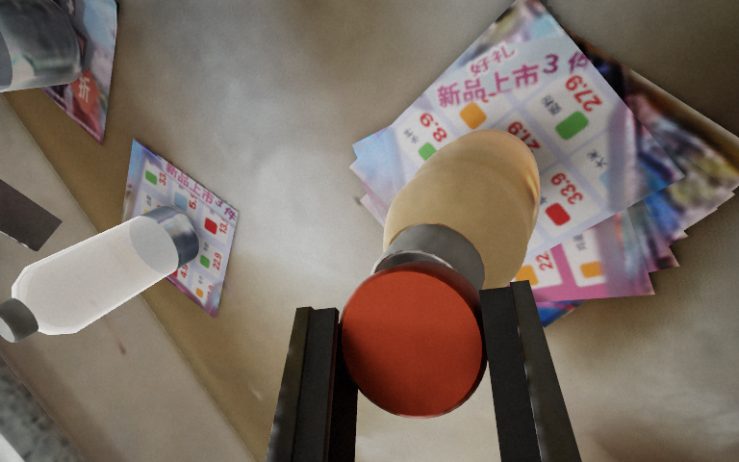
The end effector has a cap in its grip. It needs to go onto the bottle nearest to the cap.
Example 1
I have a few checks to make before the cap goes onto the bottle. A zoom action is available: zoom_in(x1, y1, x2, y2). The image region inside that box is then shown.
zoom_in(270, 190, 540, 460)
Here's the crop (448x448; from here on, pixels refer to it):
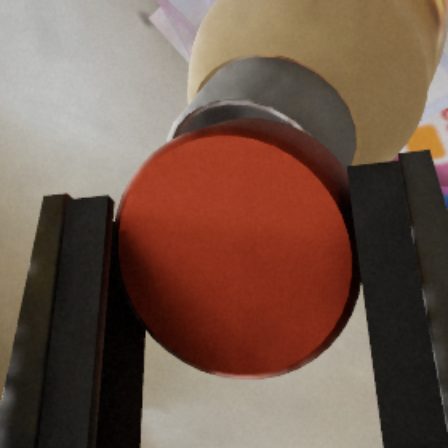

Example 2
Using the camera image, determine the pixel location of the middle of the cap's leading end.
(252, 226)

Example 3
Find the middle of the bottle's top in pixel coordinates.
(247, 175)

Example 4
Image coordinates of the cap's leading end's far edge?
(200, 314)

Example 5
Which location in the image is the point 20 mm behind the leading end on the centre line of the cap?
(228, 254)

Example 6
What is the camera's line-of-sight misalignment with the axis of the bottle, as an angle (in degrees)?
39°

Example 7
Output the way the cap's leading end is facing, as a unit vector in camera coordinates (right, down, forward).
[0.31, 0.00, 0.95]

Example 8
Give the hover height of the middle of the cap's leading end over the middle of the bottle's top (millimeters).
11.3 mm

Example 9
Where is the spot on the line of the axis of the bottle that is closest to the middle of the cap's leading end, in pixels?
(228, 209)

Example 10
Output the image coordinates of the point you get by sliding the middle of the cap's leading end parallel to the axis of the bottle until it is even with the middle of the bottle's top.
(270, 191)

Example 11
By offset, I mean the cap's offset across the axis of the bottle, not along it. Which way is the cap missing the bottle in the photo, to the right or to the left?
It's missing it to the right.

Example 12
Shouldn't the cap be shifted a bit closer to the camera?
Yes

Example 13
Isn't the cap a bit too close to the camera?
No

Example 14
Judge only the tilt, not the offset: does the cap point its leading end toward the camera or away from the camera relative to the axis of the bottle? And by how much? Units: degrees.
away, 26°

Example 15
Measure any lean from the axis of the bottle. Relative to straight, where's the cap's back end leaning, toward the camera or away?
It's leaning toward the camera.
